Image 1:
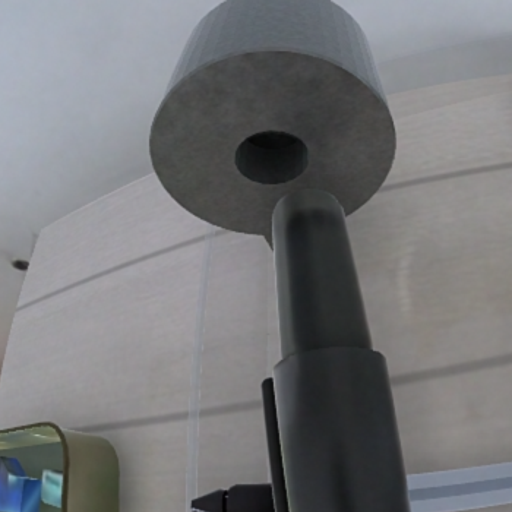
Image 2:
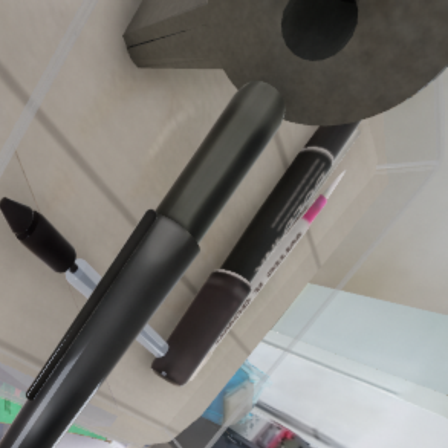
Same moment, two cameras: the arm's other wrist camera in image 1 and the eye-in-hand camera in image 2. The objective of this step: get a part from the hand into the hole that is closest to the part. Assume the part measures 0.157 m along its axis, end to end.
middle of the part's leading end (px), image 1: [305, 204]
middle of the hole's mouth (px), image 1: [271, 158]
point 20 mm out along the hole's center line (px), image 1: [269, 236]
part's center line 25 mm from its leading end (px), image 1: [322, 325]
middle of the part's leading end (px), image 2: [264, 99]
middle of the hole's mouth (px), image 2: [317, 23]
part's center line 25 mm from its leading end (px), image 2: [190, 207]
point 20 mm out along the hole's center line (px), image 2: [248, 124]
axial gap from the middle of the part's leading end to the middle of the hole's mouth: 9.6 mm
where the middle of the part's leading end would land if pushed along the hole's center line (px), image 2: [294, 55]
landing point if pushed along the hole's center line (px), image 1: [304, 171]
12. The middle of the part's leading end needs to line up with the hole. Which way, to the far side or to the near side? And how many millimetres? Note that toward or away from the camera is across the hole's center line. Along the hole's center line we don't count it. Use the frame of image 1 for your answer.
3.4 mm to the near side
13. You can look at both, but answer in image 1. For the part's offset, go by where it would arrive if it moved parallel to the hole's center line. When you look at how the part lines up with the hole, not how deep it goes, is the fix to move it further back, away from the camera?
No
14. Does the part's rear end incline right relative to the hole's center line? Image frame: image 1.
yes
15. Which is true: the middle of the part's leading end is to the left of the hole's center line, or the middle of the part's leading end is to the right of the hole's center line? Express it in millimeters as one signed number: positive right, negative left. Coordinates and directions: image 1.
6.4
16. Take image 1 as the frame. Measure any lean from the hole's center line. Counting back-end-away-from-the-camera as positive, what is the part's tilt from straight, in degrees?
2.6 degrees
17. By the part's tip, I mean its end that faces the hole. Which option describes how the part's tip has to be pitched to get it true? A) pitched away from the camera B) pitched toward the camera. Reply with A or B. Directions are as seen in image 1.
A
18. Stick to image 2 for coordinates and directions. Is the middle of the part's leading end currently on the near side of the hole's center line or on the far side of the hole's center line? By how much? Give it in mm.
7.2 mm to the far side
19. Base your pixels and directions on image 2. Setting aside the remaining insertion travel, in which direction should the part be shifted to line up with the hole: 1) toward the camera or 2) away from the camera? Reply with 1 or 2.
1
